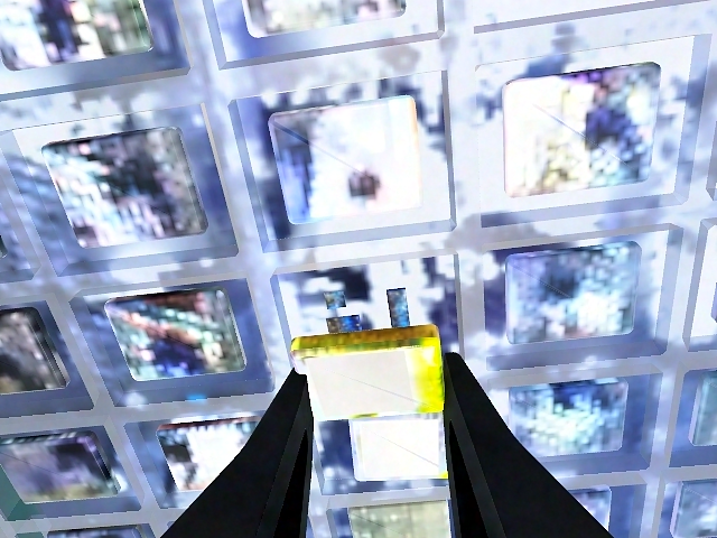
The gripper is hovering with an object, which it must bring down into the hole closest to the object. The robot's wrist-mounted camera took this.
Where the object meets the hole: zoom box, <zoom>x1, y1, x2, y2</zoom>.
<zoom>150, 50, 510, 410</zoom>
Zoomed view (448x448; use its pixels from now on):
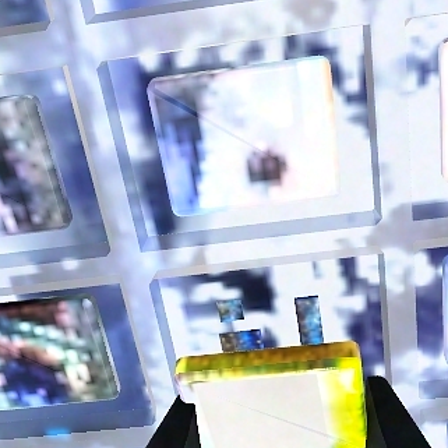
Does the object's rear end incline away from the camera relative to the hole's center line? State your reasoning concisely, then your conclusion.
If it were straight, the object would be seen about 38° from end-on
It's seen about 51° from end-on
Its rear end leans 51 - 38 = 13° away from the camera, so its leading end points towards the camera
So: yes
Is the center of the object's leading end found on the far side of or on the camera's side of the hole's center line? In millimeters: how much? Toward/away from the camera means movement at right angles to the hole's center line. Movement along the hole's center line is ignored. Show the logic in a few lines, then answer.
Leading end at (275, 393), hole at (275, 343)
Gap along the axis ≈ 16.5 mm
Pushed straight in, it lands at (275, 343)
Its miss has a component of 0.8 px towards the camera
Scale that way ≈ 4.03 px/mm
Offset = 0.8 / 4.03 = 0.2 mm
So: 0.2 mm to the camera's side
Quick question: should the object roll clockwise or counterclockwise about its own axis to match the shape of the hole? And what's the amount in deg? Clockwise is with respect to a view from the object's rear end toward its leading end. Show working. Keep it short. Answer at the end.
Across its leading end, its midline runs from (190, 400) to (363, 385)
Matched to the hole, that would run from (190, 399) to (363, 386)
So it's rolled about 1° counterclockwise
So: 1° clockwise
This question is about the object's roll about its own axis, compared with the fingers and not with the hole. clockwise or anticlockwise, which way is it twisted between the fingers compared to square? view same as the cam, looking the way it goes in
anticlockwise
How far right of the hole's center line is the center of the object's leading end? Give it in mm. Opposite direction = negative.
-0.1
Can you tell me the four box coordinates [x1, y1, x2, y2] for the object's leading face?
[174, 336, 367, 441]
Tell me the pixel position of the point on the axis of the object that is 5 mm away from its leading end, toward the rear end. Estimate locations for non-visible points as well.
(275, 415)
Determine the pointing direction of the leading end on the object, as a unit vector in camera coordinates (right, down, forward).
[0.02, -0.66, 0.75]
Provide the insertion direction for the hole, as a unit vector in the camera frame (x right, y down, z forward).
[0.02, -0.48, 0.88]
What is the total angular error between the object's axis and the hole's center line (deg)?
13
